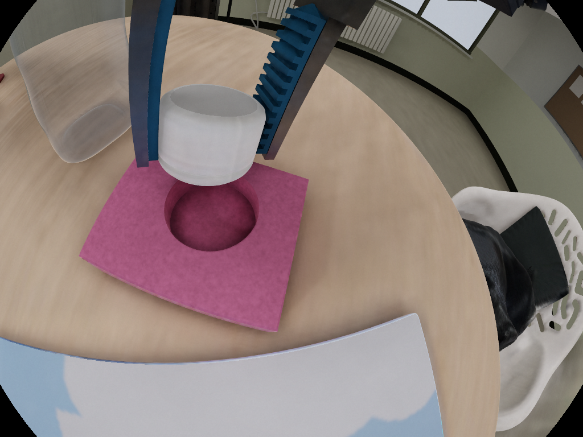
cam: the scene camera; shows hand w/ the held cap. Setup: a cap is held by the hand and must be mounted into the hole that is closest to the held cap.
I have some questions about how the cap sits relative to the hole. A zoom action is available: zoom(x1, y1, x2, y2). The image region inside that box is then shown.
zoom(120, 80, 400, 360)
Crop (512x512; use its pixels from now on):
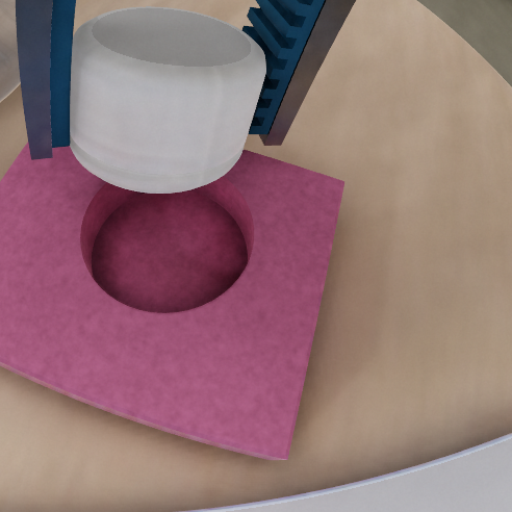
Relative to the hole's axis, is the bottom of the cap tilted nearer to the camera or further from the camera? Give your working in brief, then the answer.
Bottom at (154, 142)
20 mm back along its center line: (170, 42)
If it were straight, that would be at (152, 55)
The difference has a component of 15.4 px further from the camera
At about 3.56 px/mm, that's 15.4 / 3.56 = 4.3 mm
Its tail end leans asin(4.3 / 20) = 12° that way, so its bottom points nearer to the camera
Answer: nearer
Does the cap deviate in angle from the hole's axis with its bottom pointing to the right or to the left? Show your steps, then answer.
Bottom at (154, 142)
20 mm back along its center line: (170, 42)
If it were straight, that would be at (152, 55)
The difference has a component of 19.0 px to the right
At about 6.32 px/mm, that's 19.0 / 6.32 = 3.0 mm
Its tail end leans asin(3.0 / 20) = 9° that way, so its bottom points to the left
Answer: left
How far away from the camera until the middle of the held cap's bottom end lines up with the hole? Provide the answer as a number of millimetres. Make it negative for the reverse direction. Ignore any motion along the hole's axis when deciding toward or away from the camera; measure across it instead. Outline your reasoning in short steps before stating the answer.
Bottom at (154, 142), hole at (166, 228)
Gap along the axis ≈ 12.5 mm
Pushed straight in, it lands at (157, 182)
Its miss has a component of 46.3 px further from the camera
Scale that way ≈ 4.08 px/mm
Offset = 46.3 / 4.08 = 11.3 mm
Answer: -11.3
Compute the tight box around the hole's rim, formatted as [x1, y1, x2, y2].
[80, 159, 254, 312]
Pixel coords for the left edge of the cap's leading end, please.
(71, 140)
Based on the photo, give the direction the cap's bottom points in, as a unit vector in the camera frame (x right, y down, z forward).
[-0.33, 0.65, 0.68]
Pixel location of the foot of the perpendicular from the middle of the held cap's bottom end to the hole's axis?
(163, 190)
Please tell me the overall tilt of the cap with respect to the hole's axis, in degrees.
15
